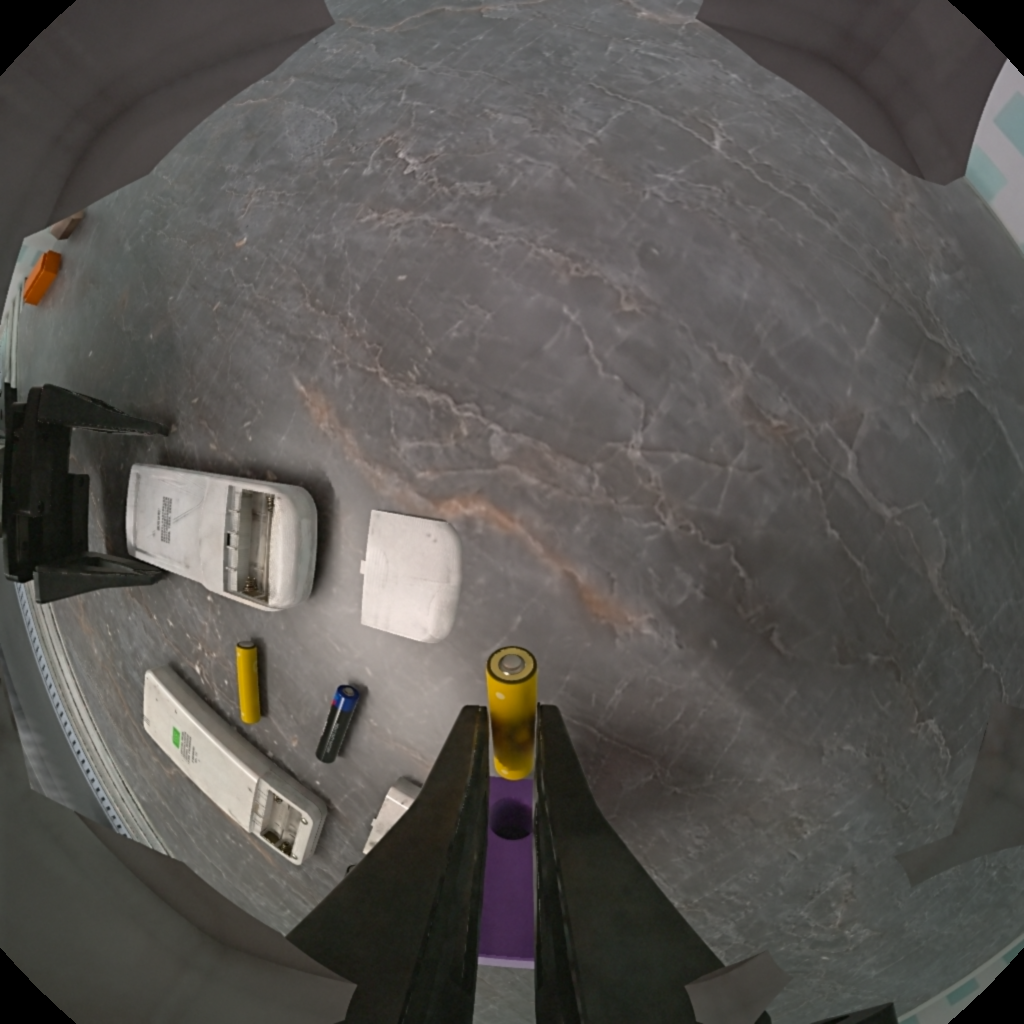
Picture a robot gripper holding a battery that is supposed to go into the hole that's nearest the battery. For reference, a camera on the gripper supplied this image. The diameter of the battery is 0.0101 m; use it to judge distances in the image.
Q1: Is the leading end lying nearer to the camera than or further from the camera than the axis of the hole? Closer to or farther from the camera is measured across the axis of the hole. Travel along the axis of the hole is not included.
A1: further
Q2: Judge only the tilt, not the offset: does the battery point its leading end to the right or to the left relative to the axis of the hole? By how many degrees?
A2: 1° right
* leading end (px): (514, 765)
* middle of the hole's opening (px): (512, 817)
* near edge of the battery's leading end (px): (513, 782)
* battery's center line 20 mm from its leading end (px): (513, 725)
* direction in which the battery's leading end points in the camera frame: [0.01, 0.86, 0.51]
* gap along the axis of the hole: 24.9 mm
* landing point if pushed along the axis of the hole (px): (513, 802)
